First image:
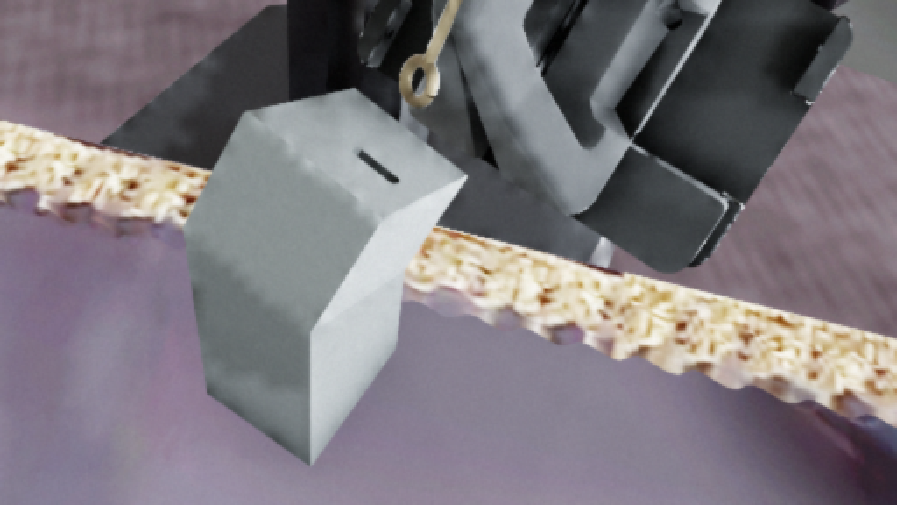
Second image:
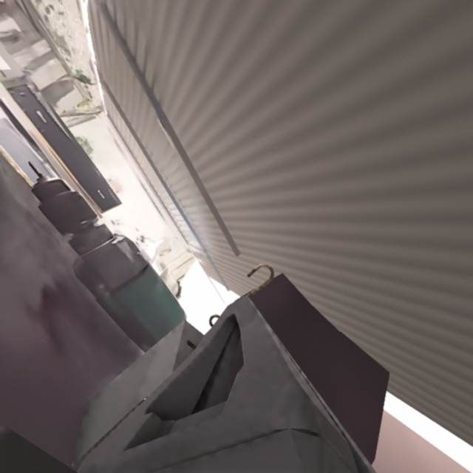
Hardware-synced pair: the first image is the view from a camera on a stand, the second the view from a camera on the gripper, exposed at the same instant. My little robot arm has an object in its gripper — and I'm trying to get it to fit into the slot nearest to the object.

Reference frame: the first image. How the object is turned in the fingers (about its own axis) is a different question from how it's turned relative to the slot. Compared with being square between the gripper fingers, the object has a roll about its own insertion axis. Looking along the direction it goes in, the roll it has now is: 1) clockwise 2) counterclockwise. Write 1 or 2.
1
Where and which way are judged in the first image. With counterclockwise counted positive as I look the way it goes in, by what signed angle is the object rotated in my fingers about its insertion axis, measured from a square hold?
-23.3°
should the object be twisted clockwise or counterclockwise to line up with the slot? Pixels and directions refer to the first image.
counterclockwise
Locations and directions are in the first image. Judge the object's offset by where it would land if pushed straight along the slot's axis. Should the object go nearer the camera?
No
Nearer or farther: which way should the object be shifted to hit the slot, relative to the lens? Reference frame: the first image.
Farther
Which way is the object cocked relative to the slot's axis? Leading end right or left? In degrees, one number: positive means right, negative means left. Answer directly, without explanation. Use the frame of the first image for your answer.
5.7
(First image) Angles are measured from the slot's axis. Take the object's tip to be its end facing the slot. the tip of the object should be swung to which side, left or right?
left
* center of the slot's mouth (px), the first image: x=375, y=165
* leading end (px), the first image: x=408, y=103
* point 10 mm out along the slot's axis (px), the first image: x=405, y=117
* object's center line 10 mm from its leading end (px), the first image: x=434, y=48
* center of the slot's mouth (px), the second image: x=193, y=346
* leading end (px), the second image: x=210, y=325
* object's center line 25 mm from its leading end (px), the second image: x=242, y=299
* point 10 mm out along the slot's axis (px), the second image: x=205, y=336
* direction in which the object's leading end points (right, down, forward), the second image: [-0.78, 0.63, -0.01]
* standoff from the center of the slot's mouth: 13.8 mm
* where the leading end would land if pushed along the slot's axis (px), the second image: x=193, y=339
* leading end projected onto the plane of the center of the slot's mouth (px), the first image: x=366, y=172
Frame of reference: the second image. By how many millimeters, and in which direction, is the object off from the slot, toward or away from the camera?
3.5 mm away from the camera
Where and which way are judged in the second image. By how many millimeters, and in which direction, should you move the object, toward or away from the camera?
3.5 mm toward the camera
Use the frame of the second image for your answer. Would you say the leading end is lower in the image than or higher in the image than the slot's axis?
higher
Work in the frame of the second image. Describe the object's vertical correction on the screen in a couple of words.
Move it down
